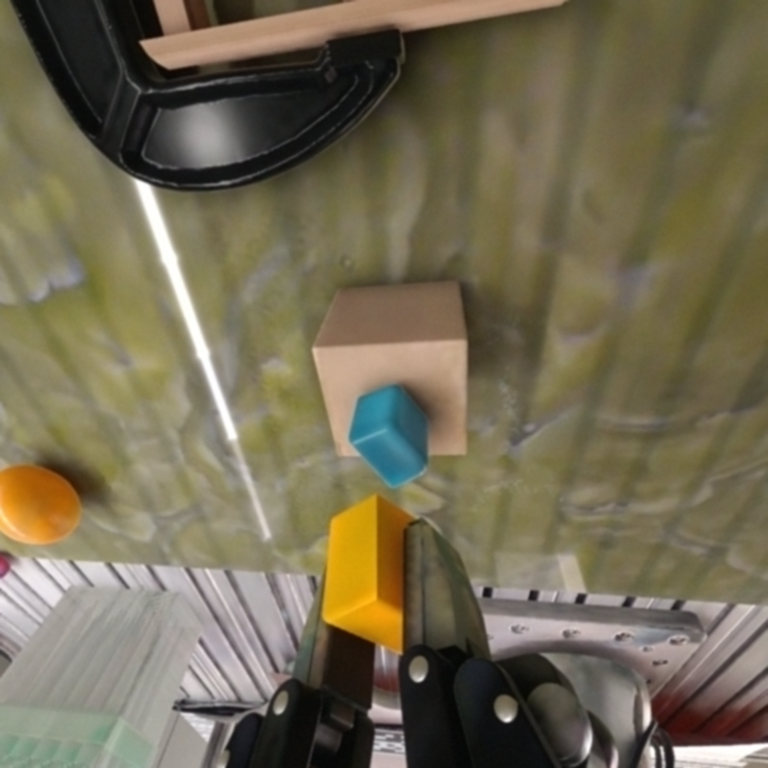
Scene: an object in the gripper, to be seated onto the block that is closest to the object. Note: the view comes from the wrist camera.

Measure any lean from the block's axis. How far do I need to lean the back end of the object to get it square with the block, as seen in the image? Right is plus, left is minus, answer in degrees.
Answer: -6°
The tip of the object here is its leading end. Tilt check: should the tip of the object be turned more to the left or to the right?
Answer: right
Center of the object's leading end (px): [388, 525]
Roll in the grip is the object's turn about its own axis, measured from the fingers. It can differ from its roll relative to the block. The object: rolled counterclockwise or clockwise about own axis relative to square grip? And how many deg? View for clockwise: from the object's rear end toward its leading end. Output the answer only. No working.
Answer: 6° counterclockwise
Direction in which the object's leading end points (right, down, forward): [-0.02, -0.62, 0.78]
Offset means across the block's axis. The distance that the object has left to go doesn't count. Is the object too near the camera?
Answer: No
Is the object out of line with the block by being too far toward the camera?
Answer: No
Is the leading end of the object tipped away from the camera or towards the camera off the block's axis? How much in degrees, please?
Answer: 2° towards
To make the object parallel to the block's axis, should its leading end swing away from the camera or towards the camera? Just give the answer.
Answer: Away
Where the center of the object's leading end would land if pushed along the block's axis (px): [394, 462]
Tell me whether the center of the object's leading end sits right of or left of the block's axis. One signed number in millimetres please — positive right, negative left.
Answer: 1.4
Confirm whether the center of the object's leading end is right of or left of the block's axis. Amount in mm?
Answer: 1.4 mm right
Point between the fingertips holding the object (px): [391, 547]
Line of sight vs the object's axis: 57°
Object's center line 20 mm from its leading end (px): [390, 588]
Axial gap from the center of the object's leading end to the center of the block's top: 27.6 mm
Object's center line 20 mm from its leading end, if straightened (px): [383, 586]
